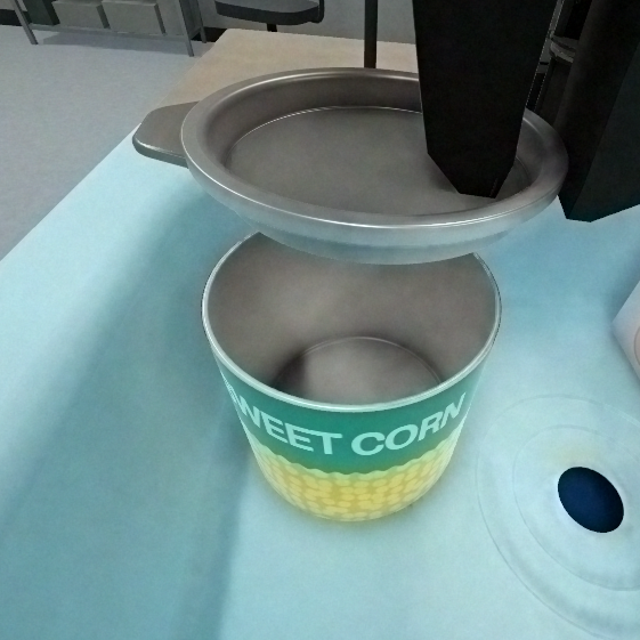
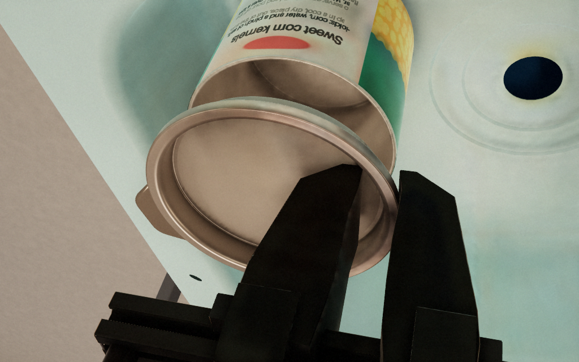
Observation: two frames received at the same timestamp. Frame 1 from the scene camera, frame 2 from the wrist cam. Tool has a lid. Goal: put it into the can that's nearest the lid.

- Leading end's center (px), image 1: (382, 171)
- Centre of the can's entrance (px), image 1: (359, 282)
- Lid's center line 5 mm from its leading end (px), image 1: (383, 144)
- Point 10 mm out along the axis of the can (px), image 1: (359, 243)
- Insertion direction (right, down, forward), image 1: [-0.10, 0.71, 0.70]
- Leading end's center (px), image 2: (277, 181)
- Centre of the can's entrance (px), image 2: (288, 145)
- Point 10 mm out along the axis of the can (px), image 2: (280, 170)
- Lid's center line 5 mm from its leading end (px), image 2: (272, 196)
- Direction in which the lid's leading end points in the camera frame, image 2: [0.23, -0.72, 0.66]
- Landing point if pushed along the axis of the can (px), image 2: (296, 125)
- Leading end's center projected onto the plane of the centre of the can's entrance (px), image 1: (378, 261)
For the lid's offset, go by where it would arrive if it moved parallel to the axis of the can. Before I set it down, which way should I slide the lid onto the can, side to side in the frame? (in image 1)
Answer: Left
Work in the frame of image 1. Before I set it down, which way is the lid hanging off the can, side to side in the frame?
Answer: Right
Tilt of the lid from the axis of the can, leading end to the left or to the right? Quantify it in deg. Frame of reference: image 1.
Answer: 1° right
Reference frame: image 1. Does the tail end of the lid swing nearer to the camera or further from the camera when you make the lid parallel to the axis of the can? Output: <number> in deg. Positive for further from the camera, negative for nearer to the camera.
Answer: 1
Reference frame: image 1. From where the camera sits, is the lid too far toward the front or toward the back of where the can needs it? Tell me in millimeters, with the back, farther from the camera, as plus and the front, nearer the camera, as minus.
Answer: +7.1 mm
